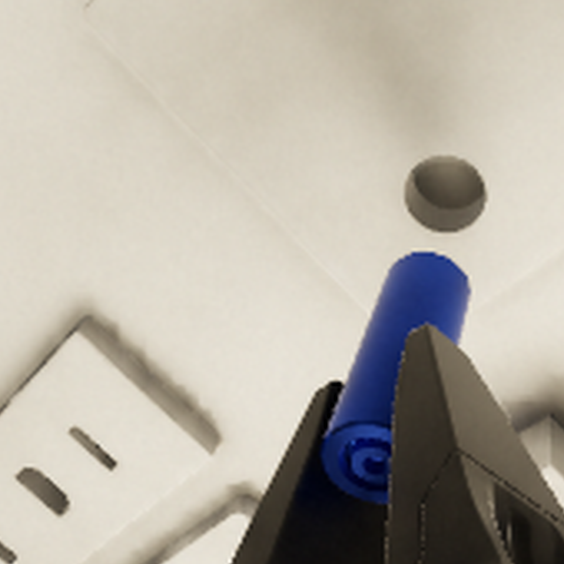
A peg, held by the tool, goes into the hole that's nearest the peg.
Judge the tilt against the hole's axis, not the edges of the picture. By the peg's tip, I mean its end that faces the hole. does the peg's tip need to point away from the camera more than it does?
yes
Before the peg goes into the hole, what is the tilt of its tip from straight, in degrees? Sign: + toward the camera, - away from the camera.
+6°
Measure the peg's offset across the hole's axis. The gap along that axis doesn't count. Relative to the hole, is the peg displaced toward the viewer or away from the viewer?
Away from the viewer
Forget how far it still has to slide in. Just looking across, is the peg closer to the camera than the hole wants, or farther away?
farther away
